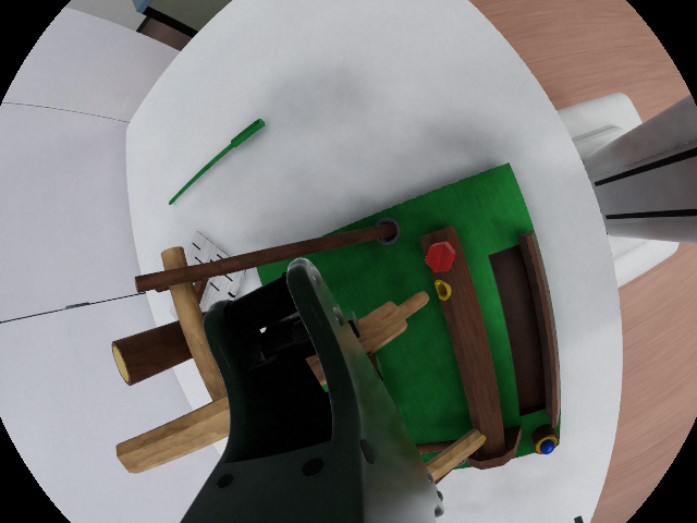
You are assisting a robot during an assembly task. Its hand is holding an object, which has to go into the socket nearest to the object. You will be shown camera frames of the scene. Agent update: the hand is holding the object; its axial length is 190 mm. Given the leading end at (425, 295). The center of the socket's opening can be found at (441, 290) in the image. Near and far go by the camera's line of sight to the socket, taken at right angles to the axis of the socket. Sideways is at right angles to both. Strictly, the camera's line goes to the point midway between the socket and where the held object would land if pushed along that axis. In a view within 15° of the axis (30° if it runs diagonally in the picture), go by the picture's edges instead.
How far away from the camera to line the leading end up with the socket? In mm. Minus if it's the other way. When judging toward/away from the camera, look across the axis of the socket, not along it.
7.4

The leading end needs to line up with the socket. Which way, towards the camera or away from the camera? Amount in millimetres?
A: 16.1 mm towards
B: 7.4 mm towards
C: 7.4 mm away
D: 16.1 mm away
C

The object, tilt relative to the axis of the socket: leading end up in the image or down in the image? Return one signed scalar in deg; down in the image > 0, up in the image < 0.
-8

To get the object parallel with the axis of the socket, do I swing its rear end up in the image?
Yes
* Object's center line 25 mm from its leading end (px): (393, 318)
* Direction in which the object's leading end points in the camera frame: [0.82, -0.42, 0.39]
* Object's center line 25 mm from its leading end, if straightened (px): (389, 312)
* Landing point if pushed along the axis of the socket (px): (447, 285)
